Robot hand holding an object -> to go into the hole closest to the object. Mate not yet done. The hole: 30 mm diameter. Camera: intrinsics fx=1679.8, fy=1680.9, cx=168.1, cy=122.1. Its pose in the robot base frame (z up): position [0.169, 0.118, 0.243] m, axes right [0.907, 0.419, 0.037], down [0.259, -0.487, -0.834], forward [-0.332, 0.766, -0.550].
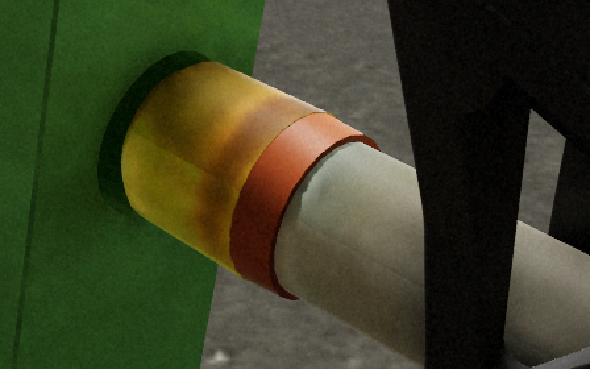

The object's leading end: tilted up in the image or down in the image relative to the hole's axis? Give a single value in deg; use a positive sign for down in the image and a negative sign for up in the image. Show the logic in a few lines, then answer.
Leading end at (171, 134)
50 mm back along its center line: (418, 266)
If it were straight, that would be at (418, 269)
The difference has a component of 2.5 px up in the image
At about 6.75 px/mm, that's 2.5 / 6.75 = 0.4 mm
Its rear end leans asin(0.4 / 50) = 0° that way
=> 0

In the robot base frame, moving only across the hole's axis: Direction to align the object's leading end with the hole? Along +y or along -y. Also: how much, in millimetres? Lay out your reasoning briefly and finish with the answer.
Move down in the image ≈ 0.9 mm, along [-0.21, -0.63, -0.75]
Move farther from the camera ≈ 1.9 mm, along [0.23, 0.71, -0.67]
y: 0.9 × -0.63 + 1.9 × 0.71 = 0.8 mm
=> +y, 0.8 mm

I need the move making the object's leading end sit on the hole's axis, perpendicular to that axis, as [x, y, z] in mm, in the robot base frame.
[0.3, 0.8, -1.9]

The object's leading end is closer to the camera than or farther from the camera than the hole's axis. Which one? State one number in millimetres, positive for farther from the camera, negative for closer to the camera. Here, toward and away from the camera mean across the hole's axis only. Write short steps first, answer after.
Leading end at (171, 134), hole at (161, 134)
Gap along the axis ≈ 2.9 mm
Pushed straight in, it lands at (158, 127)
Its miss has a component of 6.2 px closer to the camera
Scale that way ≈ 3.34 px/mm
Offset = 6.2 / 3.34 = 1.9 mm
=> -1.9

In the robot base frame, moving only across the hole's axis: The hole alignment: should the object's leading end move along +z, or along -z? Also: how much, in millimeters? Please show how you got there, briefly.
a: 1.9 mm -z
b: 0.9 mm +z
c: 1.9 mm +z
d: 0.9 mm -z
Move down in the image ≈ 0.9 mm, along [-0.21, -0.63, -0.75]
Move farther from the camera ≈ 1.9 mm, along [0.23, 0.71, -0.67]
z: 0.9 × -0.75 + 1.9 × -0.67 = -1.9 mm
=> a

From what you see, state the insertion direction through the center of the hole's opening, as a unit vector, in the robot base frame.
[-0.95, 0.31, 0.00]

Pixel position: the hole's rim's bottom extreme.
(117, 214)

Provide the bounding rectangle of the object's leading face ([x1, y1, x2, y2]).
[115, 61, 223, 205]

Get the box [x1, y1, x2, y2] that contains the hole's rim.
[97, 50, 220, 216]

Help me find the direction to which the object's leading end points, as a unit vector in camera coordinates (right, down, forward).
[-0.73, -0.39, 0.56]
